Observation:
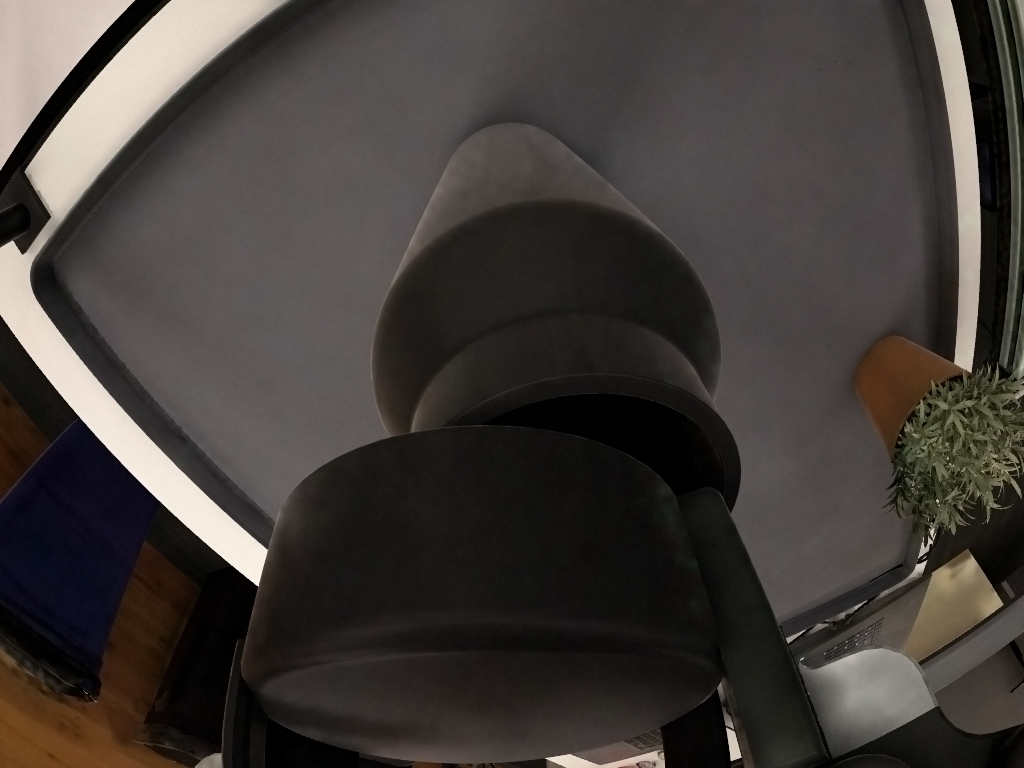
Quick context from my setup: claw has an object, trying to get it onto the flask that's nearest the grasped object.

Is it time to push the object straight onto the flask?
Not yet. Swing the object's rear end 5 degrees towards the camera, pivoting on its leading end. Shift the object 15 mm right and 3 mm towards the camera. Then push it straight on.
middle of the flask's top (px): (576, 522)
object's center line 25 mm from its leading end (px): (489, 738)
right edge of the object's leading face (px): (681, 545)
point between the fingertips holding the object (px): (493, 571)
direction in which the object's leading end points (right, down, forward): [-0.07, -0.62, 0.78]
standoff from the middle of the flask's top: 5 mm
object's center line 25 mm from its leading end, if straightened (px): (484, 734)
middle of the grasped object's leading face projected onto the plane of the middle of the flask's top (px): (481, 544)
